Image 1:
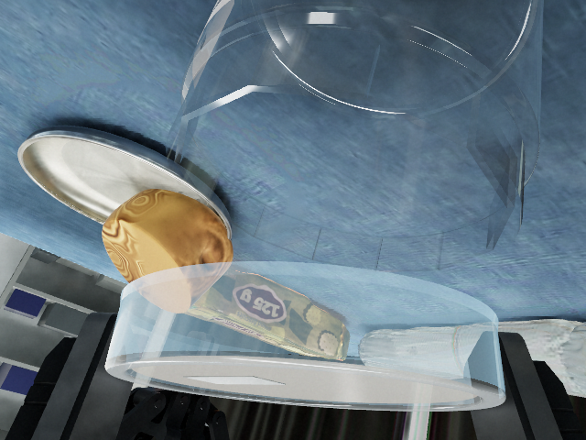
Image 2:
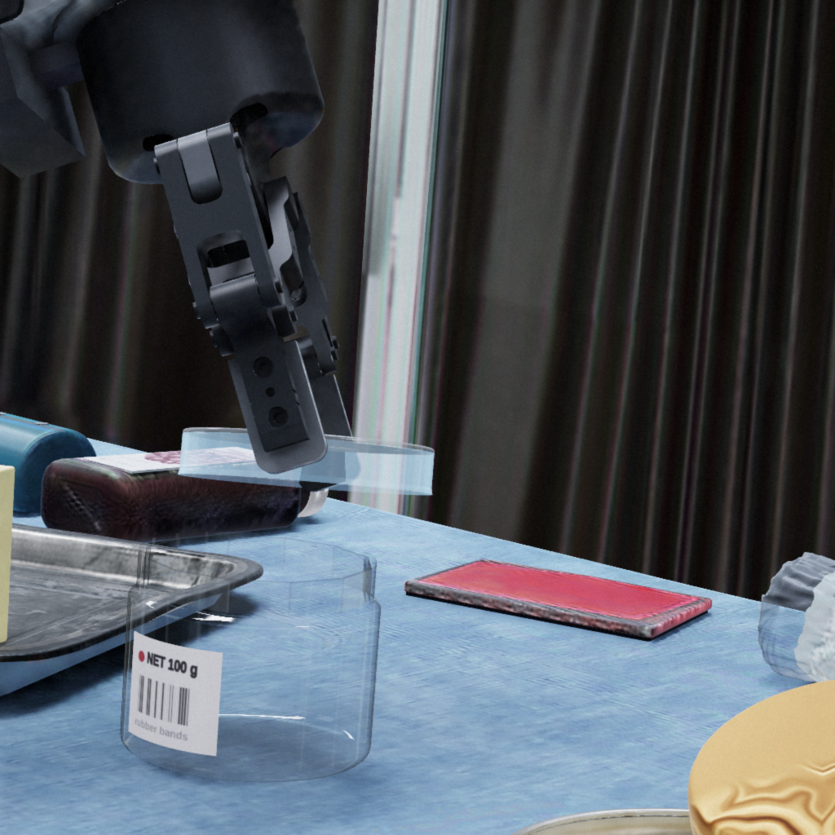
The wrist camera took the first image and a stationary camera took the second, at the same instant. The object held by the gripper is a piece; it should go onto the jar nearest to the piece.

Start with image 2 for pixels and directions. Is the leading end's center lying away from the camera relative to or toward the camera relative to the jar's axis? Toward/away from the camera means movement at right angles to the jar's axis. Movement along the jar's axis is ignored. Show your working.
Image 2: leading end at (305, 484), jar at (258, 557)
Image 1: leading end at (305, 325), jar at (329, 206)
Let g be the gap along the axis, d the offset away from image 2's camera, and s the offset to the right in image 2
s ≈ 13.8 mm
In image 2 it looks 24.5 mm out along the axis: 0.98 g + 0.19 d = 24.5
In image 1 it looks 1.5 mm across the axis (right is positive): 0.98 d + 0.2 s = 1.5
Solving: g = 25.2 mm, d = -1.3 mm
Answer: Toward
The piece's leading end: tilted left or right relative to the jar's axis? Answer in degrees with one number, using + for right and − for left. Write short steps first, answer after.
Leading end at (305, 484)
10 mm back along its center line: (307, 454)
If it were straight, that would be at (307, 454)
The difference has a component of 0.6 px right
At about 3.05 px/mm, that's 0.6 / 3.05 = 0.2 mm
Its rear end leans asin(0.2 / 10) = 1° that way, so its leading end points left
Answer: -1
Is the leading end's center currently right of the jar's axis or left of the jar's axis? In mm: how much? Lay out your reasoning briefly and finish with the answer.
Leading end at (305, 484), jar at (258, 557)
Gap along the axis ≈ 25.3 mm
Pushed straight on, it lands at (300, 560)
Its miss has a component of 42.0 px right
Scale that way ≈ 3.04 px/mm
Offset = 42.0 / 3.04 = 13.8 mm
Answer: Right, 13.8 mm
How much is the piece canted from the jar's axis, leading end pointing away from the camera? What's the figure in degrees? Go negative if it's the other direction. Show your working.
If it were straight, the piece would be seen about 81° from end-on
It's seen about 92° from end-on
Its rear end leans 92 - 81 = 11° away from the camera, so its leading end points toward the camera
Answer: -11
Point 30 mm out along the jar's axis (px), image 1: (296, 332)
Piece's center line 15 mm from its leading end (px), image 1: (300, 393)
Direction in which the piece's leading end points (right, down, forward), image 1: [0.07, -0.89, 0.44]
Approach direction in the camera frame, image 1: [0.26, -0.87, 0.42]
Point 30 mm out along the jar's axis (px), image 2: (264, 467)
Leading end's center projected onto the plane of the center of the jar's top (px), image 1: (329, 231)
